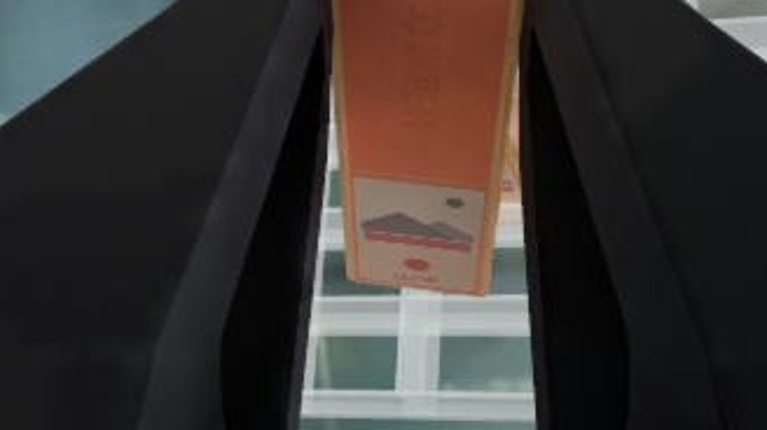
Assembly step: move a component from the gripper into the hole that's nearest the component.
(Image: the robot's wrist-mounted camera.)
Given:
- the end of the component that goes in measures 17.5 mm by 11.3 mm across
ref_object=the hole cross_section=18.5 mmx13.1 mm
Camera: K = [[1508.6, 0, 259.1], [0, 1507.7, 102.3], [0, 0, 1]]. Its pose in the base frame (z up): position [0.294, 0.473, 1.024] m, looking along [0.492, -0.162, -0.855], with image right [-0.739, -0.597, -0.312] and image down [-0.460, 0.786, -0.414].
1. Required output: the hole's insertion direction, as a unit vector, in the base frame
[0.00, 0.00, -1.00]

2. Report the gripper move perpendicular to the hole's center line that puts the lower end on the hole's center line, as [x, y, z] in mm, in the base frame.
[-2.6, 3.2, 0.0]

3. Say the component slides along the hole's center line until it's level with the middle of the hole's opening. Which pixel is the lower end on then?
(466, 316)

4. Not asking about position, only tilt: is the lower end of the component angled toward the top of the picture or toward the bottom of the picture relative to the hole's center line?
down

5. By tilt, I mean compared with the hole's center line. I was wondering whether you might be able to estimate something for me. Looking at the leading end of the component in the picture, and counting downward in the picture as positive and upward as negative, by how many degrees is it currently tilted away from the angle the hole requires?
+4°

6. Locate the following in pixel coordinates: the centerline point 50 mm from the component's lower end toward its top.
(428, 35)

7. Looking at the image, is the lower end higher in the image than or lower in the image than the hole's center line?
higher

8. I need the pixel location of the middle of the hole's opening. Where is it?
(467, 345)

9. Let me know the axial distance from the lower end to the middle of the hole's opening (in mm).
28.7 mm

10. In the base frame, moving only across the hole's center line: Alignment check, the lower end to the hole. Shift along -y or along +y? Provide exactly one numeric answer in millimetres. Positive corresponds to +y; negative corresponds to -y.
+3.2

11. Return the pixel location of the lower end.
(421, 250)

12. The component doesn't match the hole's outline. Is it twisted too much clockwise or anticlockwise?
clockwise

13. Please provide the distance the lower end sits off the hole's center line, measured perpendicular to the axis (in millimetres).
4.1 mm
